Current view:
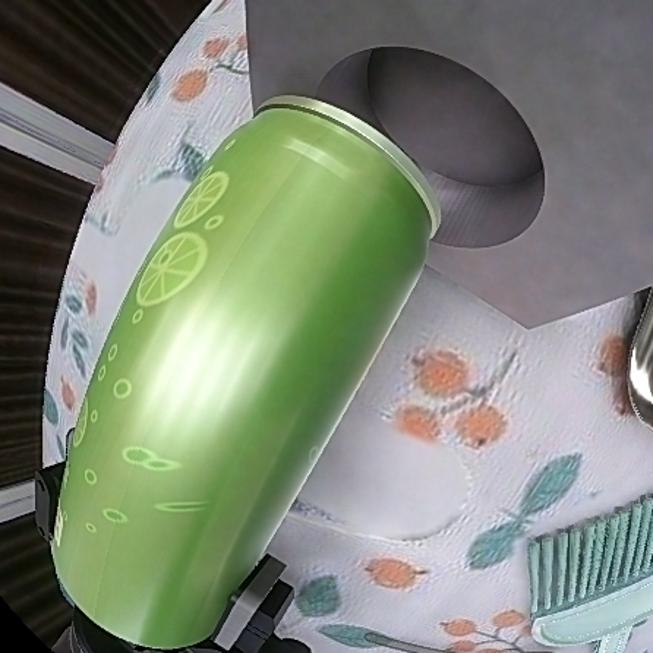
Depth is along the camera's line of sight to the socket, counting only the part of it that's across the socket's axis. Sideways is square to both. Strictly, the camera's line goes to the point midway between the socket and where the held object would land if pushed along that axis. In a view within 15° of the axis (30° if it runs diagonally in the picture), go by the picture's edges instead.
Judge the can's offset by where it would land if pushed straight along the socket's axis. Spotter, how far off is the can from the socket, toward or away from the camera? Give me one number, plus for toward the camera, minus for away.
-13.7 mm
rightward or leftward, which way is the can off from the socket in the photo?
leftward
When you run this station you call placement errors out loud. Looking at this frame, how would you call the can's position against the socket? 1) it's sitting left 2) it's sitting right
1
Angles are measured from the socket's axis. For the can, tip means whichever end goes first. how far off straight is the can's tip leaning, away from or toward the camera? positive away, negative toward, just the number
-10°
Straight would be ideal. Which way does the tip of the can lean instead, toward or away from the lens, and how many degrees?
Toward the lens, 10°
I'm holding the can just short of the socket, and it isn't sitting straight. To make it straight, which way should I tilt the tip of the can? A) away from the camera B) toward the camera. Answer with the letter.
A
